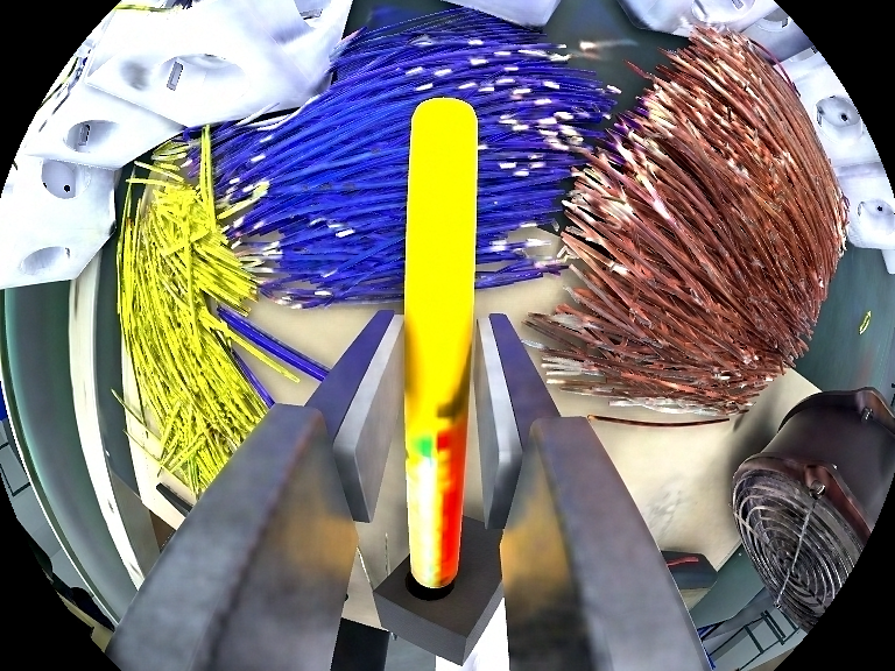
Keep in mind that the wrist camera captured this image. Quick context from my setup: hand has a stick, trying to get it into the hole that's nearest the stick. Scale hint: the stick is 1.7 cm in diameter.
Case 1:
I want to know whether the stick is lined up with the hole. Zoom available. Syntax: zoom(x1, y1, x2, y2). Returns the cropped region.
zoom(340, 410, 570, 640)
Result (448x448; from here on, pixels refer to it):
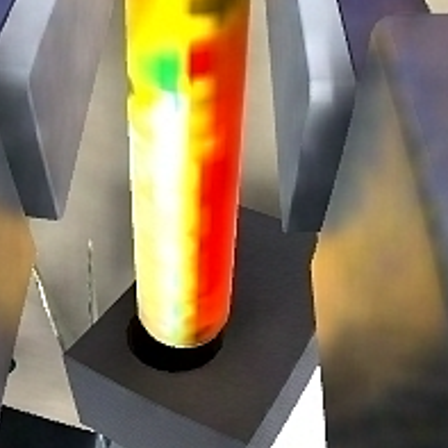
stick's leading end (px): [183, 317]
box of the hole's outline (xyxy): [126, 299, 223, 371]
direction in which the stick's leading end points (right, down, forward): [-0.03, 0.98, 0.18]
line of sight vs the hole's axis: 34.9°
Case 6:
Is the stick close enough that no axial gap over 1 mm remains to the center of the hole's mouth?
no
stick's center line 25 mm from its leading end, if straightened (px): [182, 233]
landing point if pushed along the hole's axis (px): [183, 326]
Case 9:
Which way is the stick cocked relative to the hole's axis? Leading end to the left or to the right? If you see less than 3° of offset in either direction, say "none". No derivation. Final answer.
none
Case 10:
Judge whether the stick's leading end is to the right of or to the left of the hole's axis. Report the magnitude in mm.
1.7 mm right
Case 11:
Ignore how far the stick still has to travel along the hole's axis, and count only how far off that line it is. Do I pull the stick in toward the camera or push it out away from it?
Pull it in toward the camera, 2.1 mm.
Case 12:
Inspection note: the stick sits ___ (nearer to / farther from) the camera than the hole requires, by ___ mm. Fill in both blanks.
Farther from, 2.1 mm
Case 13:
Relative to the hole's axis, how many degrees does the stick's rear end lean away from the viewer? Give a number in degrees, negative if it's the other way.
1.1
